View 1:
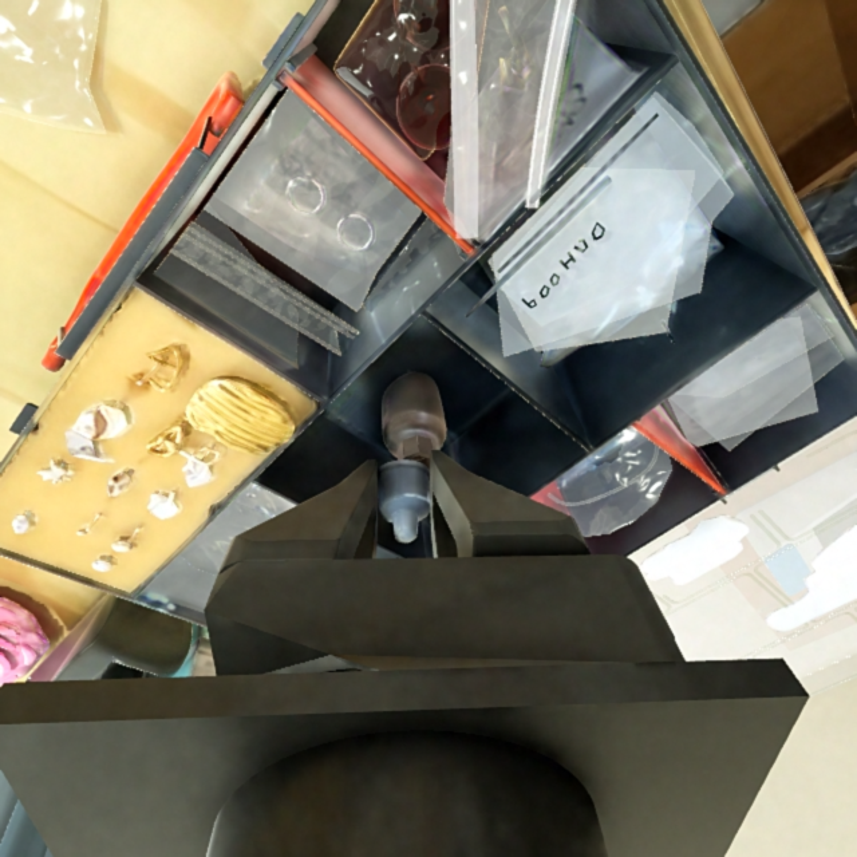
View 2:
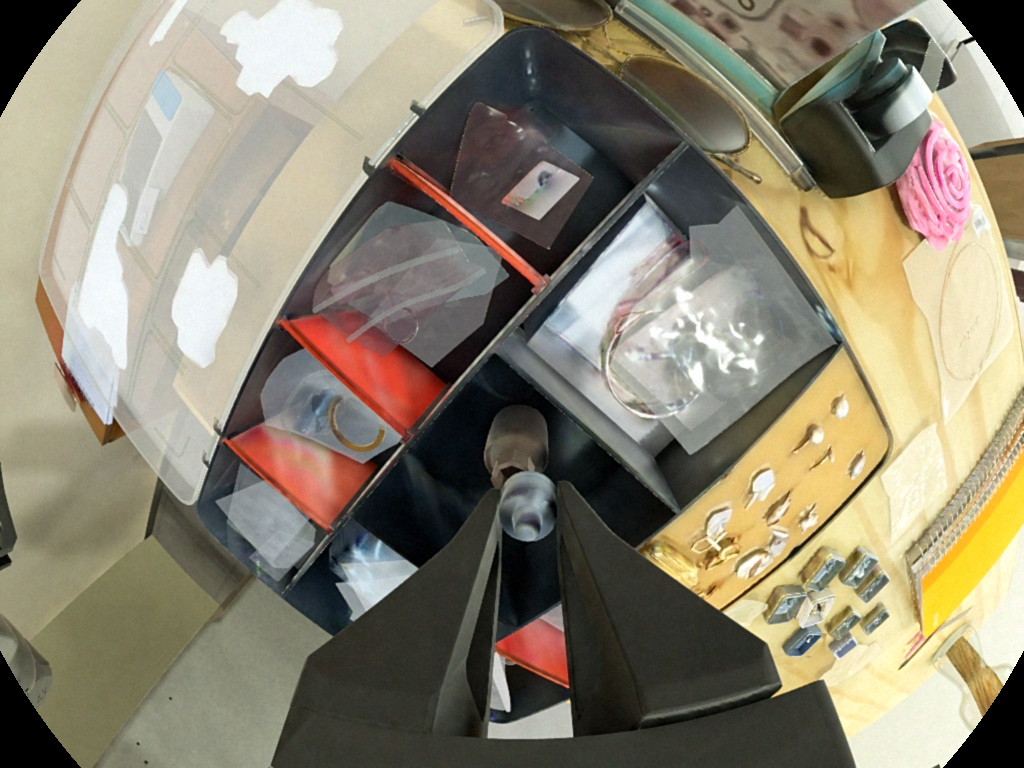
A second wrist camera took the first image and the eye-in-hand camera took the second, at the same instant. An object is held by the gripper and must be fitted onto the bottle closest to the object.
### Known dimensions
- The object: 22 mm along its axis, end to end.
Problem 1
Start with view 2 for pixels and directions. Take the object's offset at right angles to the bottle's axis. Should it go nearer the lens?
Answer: Yes
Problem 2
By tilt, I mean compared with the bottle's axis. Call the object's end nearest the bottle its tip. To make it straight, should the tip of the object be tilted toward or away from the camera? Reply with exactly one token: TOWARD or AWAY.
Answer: TOWARD
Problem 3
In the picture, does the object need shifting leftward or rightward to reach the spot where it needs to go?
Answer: It needs shifting leftward.
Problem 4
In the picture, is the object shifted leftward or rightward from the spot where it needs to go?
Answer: It's shifted rightward.
